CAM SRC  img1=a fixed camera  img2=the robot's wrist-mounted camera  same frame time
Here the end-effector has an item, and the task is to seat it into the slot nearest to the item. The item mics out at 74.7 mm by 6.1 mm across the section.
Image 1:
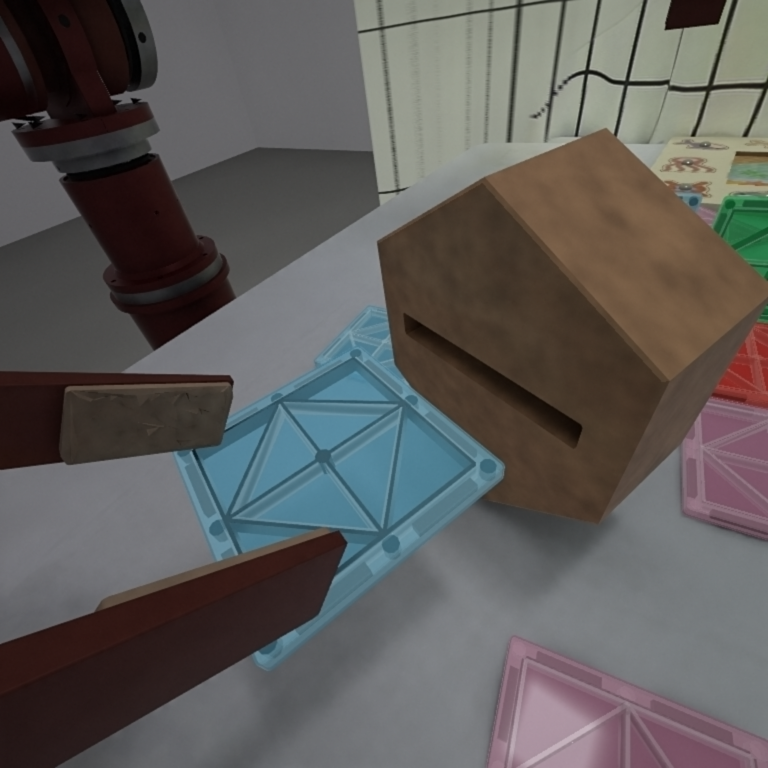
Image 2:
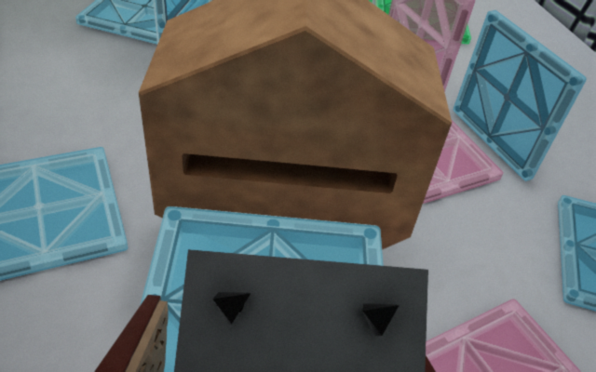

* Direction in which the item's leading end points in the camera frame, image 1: [0.80, -0.50, 0.34]
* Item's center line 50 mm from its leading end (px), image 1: (288, 486)
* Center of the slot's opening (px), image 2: (289, 174)
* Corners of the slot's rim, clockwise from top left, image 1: (402, 311), (583, 425), (575, 450), (405, 334)
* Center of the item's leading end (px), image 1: (419, 399)
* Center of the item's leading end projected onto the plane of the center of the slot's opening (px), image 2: (277, 178)
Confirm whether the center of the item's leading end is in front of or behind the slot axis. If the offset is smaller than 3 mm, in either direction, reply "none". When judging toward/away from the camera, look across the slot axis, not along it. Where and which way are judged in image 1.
Behind
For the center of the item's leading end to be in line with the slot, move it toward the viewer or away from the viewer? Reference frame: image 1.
Toward
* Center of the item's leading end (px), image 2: (273, 220)
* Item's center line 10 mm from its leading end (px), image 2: (271, 242)
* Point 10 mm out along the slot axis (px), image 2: (288, 193)
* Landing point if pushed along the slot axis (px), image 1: (466, 370)
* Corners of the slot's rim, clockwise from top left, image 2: (181, 153), (398, 173), (391, 193), (183, 174)
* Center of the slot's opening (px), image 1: (475, 369)
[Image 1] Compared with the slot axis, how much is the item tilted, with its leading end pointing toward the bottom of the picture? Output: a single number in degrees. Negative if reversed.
-1
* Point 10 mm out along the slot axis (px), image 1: (453, 383)
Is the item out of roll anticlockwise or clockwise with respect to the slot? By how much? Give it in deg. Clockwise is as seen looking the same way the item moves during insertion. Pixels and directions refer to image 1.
Clockwise, 1 deg
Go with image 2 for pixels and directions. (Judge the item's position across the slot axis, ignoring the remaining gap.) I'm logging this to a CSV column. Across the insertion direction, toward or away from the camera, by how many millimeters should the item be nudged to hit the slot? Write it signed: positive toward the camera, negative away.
2.8
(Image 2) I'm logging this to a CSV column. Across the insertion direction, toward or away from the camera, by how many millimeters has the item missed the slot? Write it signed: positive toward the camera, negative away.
-2.8
